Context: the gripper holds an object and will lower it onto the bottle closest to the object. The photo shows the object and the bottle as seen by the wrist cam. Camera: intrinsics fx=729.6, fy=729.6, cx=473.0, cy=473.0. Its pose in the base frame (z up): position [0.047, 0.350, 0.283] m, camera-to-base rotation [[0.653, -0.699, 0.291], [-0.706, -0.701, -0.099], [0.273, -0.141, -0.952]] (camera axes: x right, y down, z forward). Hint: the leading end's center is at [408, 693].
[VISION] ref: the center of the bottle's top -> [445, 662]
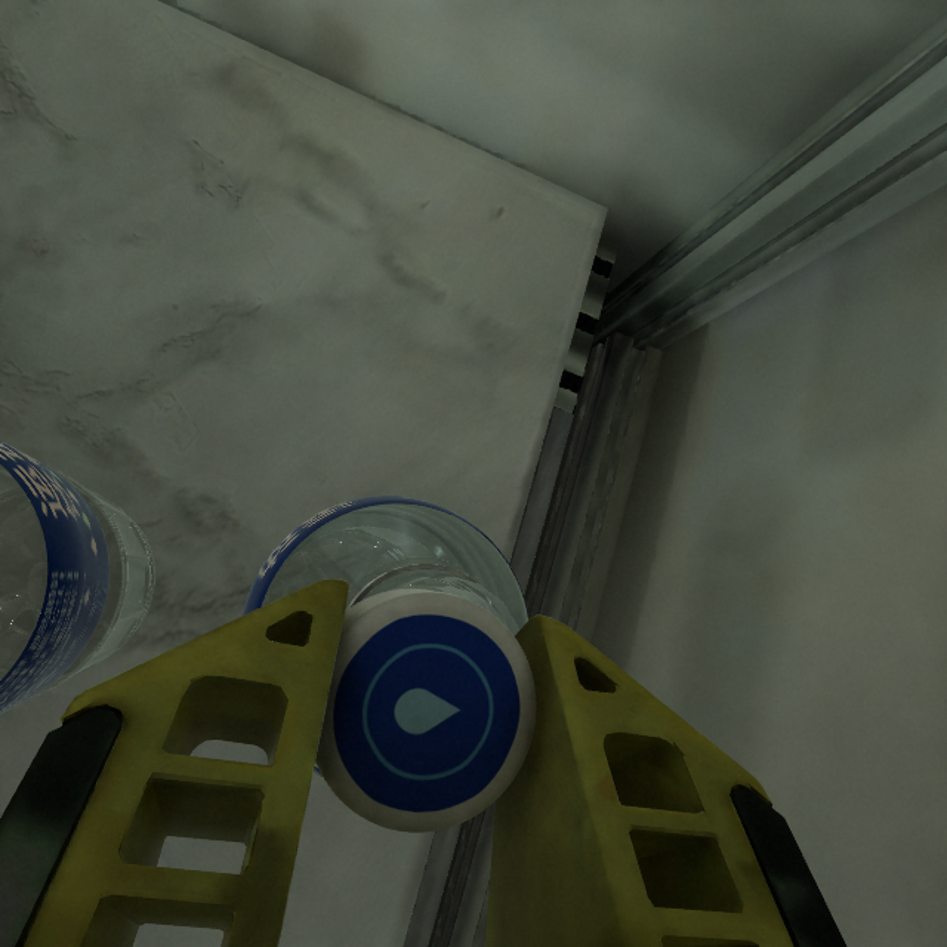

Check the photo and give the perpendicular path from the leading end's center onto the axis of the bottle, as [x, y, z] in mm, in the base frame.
[7.2, -1.5, 0.0]

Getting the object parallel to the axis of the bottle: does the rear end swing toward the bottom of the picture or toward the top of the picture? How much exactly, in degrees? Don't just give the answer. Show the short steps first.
Leading end at [408, 693]
10 mm back along its center line: [421, 704]
If it were straight, that would be at [422, 704]
The difference has a component of 0.2 px toward the top of the picture
At about 7.65 px/mm, that's 0.2 / 7.65 = 0.0 mm
Its rear end leans asin(0.0 / 10) = 0° that way
Final answer: 0°

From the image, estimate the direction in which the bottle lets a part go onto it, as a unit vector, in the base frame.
[0.00, 0.00, -1.00]

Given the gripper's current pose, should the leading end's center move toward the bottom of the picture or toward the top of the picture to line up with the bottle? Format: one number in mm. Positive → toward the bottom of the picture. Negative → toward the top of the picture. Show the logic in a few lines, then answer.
Leading end at [408, 693], bottle at [445, 662]
Gap along the axis ≈ 1.5 mm
Pushed straight on, it lands at [406, 692]
Its miss has a component of 28.8 px toward the bottom of the picture
Scale that way ≈ 6.78 px/mm
Offset = 28.8 / 6.78 = 4.2 mm
Final answer: -4.2

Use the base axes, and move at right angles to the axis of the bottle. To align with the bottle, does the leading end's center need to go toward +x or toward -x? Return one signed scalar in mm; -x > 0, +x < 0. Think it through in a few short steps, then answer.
Move to the right ≈ 6.0 mm, along [0.68, -0.73, 0.00]
Move toward the bottom of the picture ≈ -4.2 mm, along [-0.73, -0.68, 0.00]
x: 6.0 × 0.68 + -4.2 × -0.73 = 7.1 mm
Final answer: -7.1

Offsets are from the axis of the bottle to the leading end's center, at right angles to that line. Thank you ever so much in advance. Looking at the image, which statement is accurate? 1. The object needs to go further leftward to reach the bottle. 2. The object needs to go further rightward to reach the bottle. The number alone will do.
2

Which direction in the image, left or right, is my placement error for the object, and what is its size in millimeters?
Left, 6.0 mm

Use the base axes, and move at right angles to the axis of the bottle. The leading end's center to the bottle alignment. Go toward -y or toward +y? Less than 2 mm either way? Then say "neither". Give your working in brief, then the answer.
Move to the right ≈ 6.0 mm, along [0.68, -0.73, 0.00]
Move toward the bottom of the picture ≈ -4.2 mm, along [-0.73, -0.68, 0.00]
y: 6.0 × -0.73 + -4.2 × -0.68 = -1.5 mm
Final answer: neither
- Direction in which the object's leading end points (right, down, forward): [-0.26, 0.14, 0.95]
